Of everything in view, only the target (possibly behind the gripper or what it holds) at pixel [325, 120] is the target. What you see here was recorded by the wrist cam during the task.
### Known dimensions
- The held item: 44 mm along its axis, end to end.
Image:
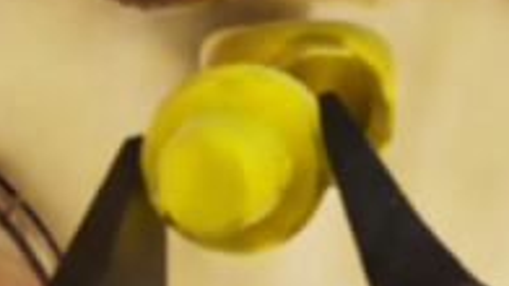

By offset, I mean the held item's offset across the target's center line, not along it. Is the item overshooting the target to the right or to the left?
left

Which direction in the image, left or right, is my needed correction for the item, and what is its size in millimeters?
Right, 20 mm

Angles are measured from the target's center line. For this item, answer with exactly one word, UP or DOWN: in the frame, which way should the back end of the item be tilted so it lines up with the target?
DOWN

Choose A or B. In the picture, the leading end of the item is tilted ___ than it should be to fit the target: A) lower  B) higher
A

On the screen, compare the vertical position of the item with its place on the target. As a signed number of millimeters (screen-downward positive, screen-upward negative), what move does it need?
-6 mm

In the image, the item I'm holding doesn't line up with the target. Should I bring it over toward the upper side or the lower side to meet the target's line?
upper

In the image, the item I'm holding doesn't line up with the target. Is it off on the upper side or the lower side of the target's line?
lower

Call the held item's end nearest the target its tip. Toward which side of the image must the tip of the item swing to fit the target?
Left
